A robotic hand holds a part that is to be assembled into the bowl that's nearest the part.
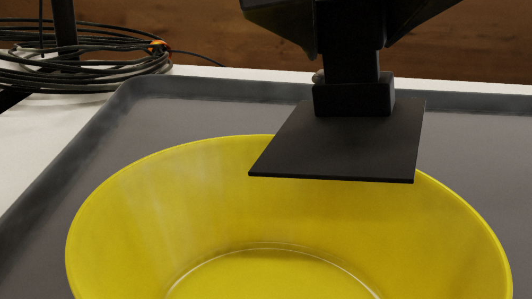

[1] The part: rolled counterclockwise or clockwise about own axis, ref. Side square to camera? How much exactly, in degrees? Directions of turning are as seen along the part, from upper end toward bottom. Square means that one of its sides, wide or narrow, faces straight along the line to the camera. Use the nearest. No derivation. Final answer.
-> clockwise, 14°

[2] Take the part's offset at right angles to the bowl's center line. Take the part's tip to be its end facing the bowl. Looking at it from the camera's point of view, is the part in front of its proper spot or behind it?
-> behind

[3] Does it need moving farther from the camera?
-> No.

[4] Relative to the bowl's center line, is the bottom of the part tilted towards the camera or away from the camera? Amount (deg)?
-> away, 3°

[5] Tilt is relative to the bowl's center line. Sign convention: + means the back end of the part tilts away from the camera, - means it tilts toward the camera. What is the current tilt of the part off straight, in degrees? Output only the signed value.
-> -3
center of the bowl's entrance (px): (286, 216)
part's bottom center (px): (345, 135)
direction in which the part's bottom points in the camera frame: [0.17, 0.88, 0.44]
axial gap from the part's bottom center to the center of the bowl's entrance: 35.4 mm
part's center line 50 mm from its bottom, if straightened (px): (362, 12)
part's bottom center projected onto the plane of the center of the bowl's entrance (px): (334, 207)
